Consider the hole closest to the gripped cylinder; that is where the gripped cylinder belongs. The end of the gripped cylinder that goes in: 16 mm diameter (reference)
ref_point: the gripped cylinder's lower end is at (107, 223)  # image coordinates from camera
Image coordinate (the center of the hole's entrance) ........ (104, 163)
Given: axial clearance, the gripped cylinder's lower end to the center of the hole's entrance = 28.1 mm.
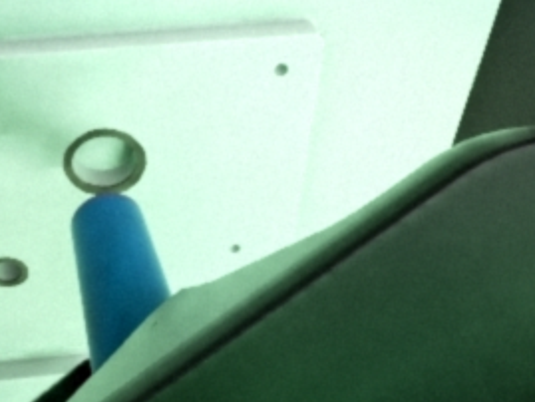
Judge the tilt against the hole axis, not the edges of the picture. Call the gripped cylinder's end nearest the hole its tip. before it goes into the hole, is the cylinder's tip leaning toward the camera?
no
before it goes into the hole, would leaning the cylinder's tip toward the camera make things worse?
no
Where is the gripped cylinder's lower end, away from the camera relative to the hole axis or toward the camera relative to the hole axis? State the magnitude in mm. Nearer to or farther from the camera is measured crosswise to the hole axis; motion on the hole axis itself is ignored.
toward, 5.1 mm
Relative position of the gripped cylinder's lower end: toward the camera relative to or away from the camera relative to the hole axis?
toward
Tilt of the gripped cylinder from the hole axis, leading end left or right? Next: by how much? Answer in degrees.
left, 6 degrees
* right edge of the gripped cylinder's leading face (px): (143, 218)
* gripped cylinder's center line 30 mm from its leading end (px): (132, 321)
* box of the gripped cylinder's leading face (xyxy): [70, 191, 143, 253]
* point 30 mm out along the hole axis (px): (110, 246)
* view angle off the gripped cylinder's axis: 35 degrees
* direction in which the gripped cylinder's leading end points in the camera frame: [-0.20, -0.42, 0.89]
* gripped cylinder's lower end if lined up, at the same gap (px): (110, 239)
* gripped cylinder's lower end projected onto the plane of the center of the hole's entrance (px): (102, 147)
